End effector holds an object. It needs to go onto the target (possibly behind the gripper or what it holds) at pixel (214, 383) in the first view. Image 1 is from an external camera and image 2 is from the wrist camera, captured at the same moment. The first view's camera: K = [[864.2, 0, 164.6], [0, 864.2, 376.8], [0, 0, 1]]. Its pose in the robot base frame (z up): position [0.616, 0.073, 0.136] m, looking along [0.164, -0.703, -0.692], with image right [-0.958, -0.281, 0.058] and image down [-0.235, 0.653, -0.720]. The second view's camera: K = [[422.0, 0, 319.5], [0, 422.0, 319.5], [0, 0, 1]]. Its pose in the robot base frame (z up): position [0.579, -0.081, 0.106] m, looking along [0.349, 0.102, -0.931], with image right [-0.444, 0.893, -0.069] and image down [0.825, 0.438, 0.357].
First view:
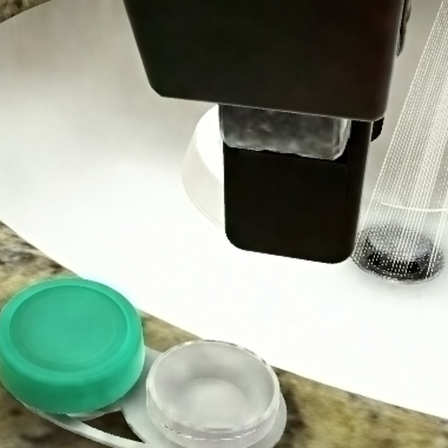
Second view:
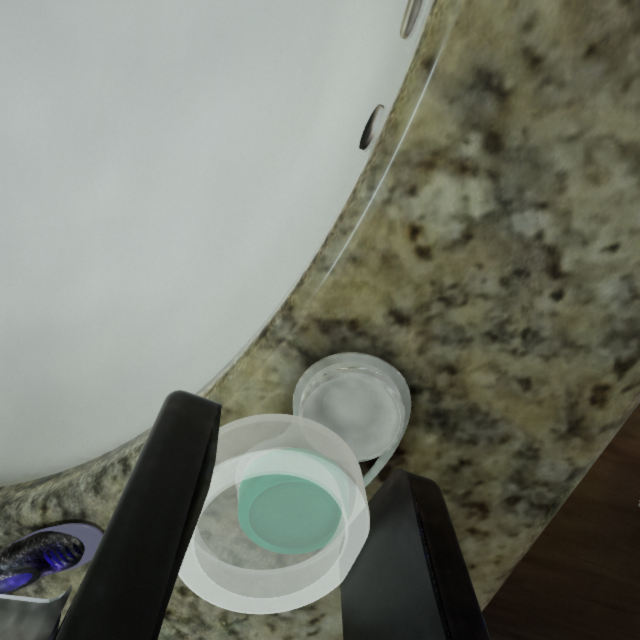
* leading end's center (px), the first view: (264, 185)
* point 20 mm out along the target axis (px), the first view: (224, 306)
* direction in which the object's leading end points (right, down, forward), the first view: [-0.17, 0.57, 0.80]
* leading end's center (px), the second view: (270, 498)
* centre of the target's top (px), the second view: (351, 420)
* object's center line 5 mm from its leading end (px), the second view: (271, 519)
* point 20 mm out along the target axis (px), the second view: (351, 475)
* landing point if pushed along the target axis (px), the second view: (296, 387)
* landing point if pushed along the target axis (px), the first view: (241, 335)

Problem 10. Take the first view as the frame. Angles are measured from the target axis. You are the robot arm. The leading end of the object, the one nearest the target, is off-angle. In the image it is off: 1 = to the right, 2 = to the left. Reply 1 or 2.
2

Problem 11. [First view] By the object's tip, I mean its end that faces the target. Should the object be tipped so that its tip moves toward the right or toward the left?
Its tip should move toward the right.

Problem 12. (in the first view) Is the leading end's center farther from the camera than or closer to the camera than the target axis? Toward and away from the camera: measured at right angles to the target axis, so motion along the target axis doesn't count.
farther

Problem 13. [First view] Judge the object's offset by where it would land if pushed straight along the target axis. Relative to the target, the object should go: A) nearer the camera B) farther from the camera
A

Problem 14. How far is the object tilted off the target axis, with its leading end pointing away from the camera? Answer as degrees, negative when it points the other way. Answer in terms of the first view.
9

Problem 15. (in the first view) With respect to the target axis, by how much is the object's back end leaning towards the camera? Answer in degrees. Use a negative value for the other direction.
9

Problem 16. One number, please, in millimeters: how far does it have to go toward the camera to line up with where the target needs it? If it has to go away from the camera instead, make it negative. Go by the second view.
-7.8 mm

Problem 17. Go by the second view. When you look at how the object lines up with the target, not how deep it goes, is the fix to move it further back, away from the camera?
Yes

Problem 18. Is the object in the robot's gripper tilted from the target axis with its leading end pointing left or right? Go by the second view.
left
